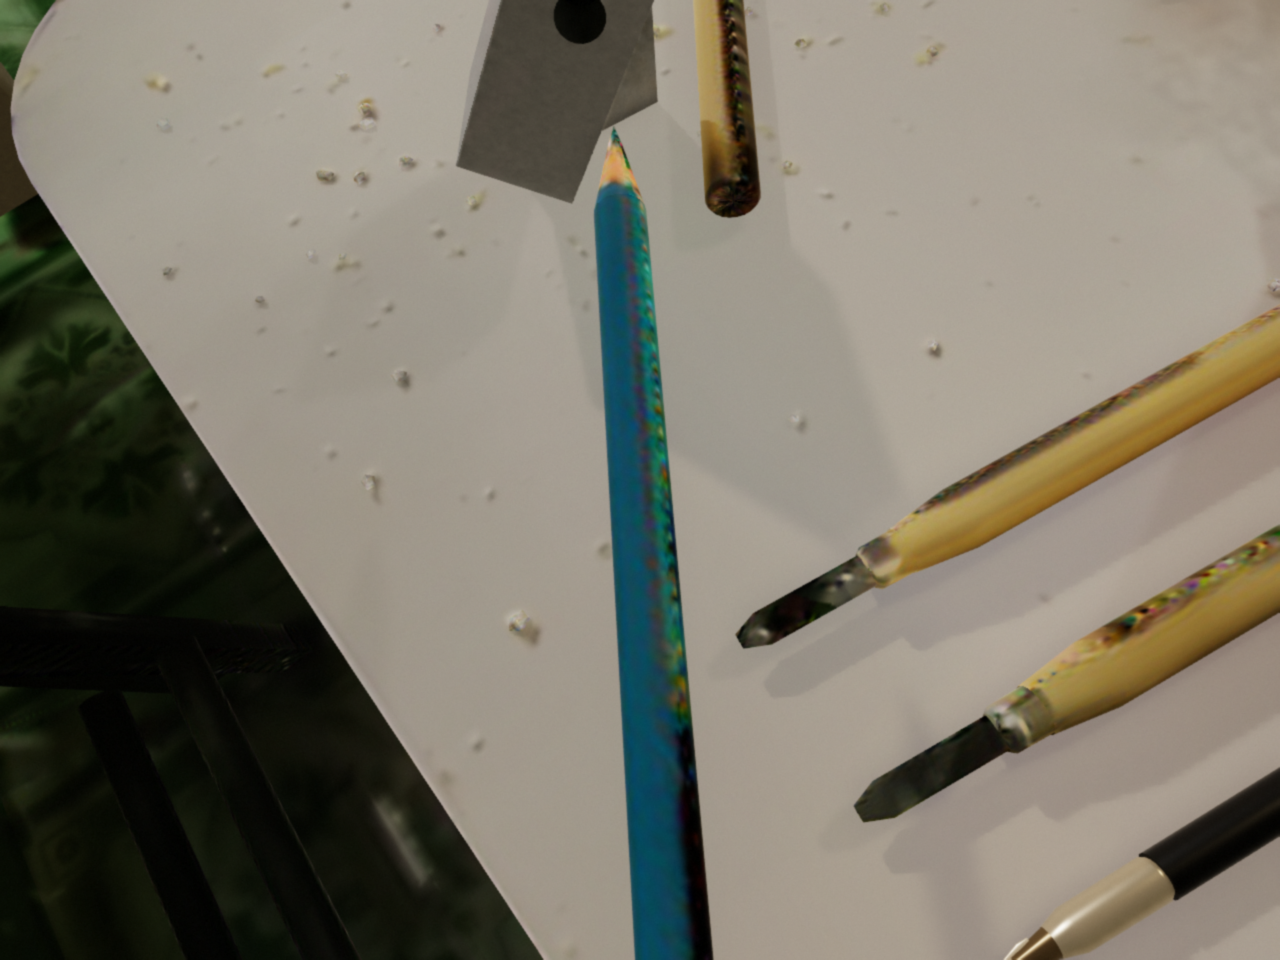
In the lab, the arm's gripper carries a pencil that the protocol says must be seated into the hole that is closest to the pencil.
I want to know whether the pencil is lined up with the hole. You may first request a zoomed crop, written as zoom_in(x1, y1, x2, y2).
zoom_in(420, 0, 750, 330)
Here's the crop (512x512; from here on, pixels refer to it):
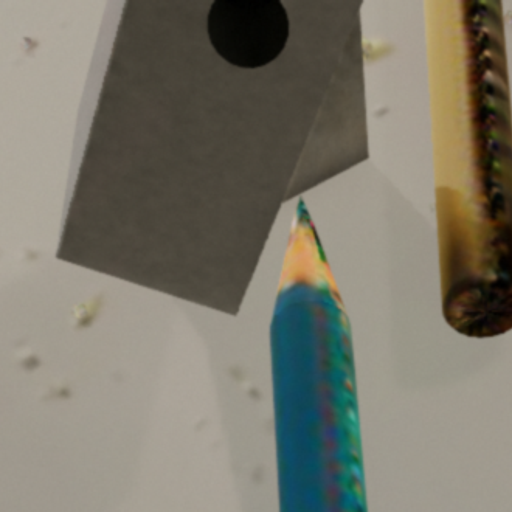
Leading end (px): [300, 196]
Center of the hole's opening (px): [248, 26]
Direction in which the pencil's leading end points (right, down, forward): [-0.07, -0.90, 0.43]
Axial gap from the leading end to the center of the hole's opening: 31.2 mm
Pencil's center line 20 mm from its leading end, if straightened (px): [306, 318]
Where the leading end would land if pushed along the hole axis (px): [293, 46]
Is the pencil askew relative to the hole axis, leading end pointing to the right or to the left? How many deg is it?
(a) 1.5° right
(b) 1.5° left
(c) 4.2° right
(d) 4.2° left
b
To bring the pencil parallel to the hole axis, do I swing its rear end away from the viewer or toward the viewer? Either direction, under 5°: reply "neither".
Toward
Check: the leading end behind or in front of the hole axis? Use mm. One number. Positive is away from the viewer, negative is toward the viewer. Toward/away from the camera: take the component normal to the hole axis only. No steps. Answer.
2.2
